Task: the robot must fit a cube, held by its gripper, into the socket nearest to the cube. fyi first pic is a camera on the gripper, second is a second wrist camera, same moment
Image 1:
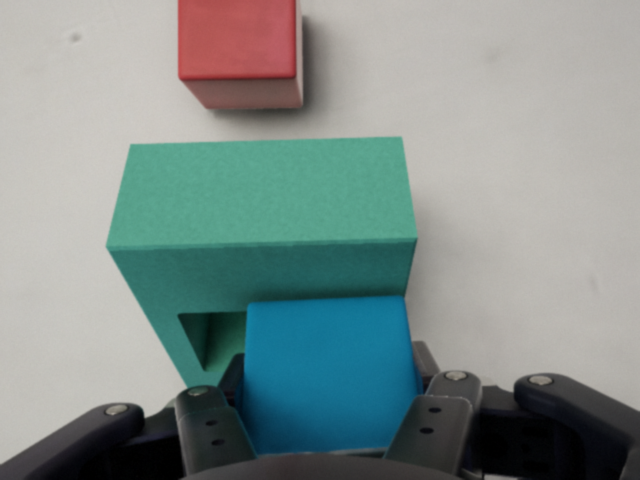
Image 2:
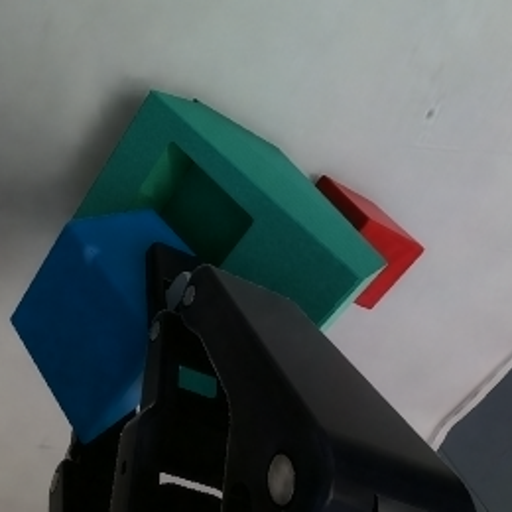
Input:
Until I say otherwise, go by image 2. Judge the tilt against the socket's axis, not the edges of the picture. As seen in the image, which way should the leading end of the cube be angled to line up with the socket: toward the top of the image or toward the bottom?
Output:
bottom
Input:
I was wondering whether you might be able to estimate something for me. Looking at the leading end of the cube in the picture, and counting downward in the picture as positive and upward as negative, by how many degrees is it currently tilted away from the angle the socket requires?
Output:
-3°
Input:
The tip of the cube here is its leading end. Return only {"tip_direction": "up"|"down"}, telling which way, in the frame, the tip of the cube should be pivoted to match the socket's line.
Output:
{"tip_direction": "down"}
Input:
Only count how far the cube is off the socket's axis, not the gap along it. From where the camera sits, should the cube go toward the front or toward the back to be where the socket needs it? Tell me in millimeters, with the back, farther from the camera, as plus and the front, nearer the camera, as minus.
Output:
-13 mm
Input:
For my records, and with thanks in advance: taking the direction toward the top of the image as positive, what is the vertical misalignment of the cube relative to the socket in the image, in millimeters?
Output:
-26 mm
